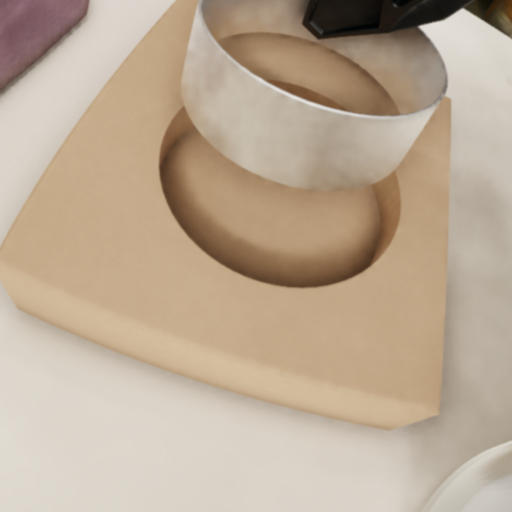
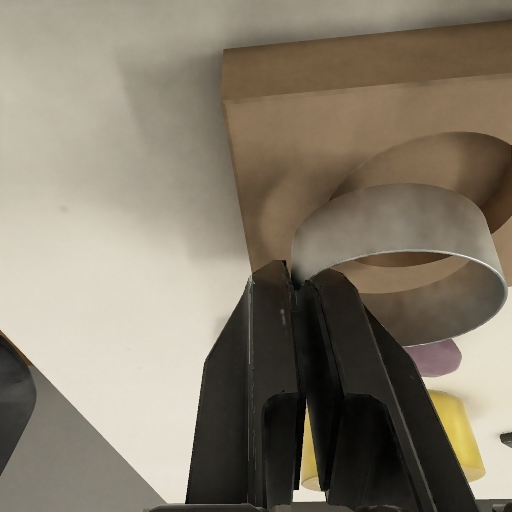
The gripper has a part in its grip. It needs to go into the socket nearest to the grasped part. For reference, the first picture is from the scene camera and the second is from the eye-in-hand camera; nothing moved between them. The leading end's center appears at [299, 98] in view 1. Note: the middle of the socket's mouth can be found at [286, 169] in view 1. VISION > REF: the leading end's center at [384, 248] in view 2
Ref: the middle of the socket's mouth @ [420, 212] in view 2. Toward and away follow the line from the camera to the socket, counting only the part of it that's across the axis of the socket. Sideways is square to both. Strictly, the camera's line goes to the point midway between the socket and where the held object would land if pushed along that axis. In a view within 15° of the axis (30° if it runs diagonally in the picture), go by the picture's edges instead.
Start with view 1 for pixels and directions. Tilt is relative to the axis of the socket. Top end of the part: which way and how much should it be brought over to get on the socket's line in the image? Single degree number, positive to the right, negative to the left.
2°
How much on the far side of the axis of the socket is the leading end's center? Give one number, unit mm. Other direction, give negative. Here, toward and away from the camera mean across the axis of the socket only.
10.5
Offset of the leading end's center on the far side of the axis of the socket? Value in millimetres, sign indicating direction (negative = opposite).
10.5
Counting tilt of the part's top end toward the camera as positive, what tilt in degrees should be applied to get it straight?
5°
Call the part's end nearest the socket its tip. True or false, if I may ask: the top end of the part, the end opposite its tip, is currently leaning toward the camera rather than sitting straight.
False
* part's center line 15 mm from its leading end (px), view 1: [325, 37]
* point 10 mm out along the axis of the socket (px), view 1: [302, 137]
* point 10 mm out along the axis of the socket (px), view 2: [430, 241]
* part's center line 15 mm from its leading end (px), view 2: [391, 300]
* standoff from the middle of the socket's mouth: 8.9 mm
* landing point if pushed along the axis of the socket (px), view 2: [377, 222]
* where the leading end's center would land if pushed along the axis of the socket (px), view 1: [286, 127]
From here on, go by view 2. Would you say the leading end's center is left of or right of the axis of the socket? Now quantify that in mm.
left, 11.0 mm
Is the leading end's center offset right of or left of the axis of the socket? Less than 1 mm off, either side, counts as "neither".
left
